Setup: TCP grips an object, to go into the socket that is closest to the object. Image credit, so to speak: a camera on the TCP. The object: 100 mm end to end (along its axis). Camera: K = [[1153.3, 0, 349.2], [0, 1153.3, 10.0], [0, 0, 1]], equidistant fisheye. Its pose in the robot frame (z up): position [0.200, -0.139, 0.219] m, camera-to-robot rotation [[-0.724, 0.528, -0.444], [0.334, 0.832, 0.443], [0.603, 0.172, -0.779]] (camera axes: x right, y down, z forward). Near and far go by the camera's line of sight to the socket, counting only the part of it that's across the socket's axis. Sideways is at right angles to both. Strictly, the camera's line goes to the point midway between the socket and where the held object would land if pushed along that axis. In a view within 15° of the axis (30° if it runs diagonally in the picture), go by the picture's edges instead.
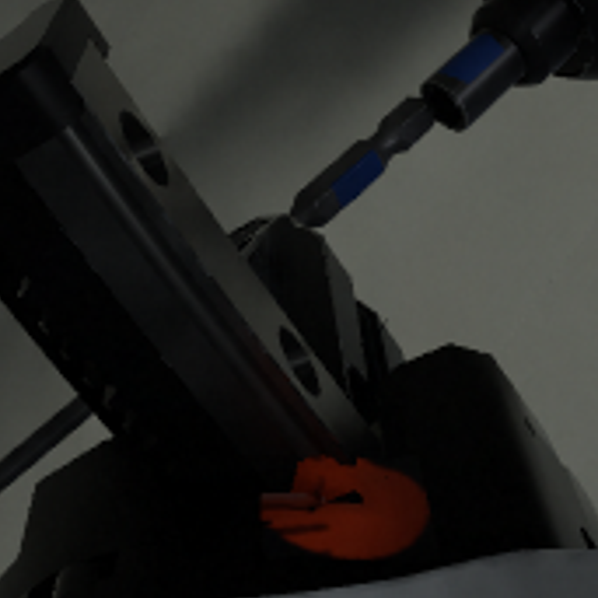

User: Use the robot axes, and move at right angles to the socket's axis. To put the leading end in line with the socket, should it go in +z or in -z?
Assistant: +z
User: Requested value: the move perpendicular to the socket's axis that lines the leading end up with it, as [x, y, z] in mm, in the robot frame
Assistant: [-0.2, -1.3, 4.7]
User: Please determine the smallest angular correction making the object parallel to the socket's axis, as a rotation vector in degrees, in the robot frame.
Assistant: [0, -1, 0]
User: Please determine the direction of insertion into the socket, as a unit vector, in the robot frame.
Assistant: [-1.00, -0.03, -0.04]
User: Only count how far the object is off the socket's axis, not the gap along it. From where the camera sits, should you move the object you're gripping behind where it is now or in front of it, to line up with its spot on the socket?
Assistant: In front
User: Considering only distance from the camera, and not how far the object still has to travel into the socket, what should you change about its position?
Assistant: Move it closer to the camera
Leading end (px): [423, 109]
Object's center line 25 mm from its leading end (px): [314, 207]
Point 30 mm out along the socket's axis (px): [310, 227]
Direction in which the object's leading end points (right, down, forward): [0.69, -0.56, 0.45]
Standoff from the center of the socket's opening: 1 mm
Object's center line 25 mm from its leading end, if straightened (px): [315, 206]
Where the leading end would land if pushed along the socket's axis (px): [425, 107]
